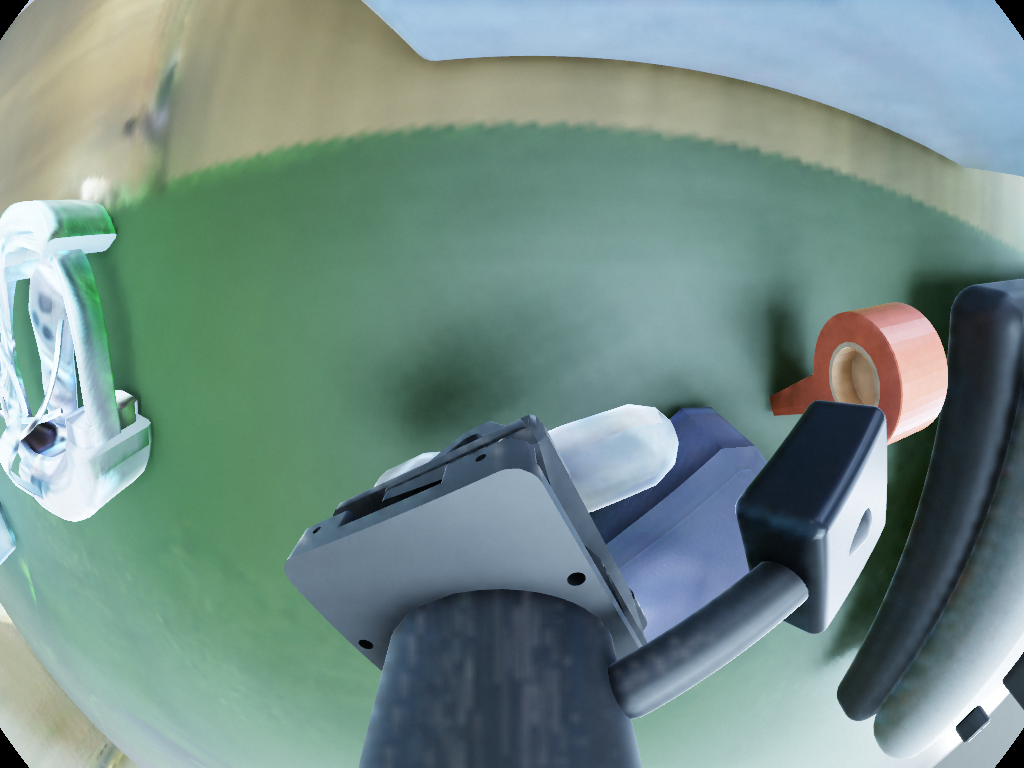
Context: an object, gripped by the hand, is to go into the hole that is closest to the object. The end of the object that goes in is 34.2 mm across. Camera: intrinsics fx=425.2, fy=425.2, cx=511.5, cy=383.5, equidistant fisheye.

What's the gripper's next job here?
Swing the object's back end 8° toward the top of the picture and 10° toward the viewer, pivoting on its leading end. Shift the object 5 mm away from the viewer. Then push it straight in.

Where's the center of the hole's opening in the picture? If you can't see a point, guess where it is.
[853, 383]

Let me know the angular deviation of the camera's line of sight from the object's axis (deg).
84

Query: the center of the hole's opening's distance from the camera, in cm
22.8 cm

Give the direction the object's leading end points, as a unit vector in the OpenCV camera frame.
[0.91, -0.35, -0.20]

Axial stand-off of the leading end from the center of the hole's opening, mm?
101 mm

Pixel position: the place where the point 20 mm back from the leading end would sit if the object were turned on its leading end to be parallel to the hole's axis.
[626, 443]

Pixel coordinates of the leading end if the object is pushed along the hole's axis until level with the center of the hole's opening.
[859, 381]

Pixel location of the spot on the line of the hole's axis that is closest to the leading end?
[670, 432]
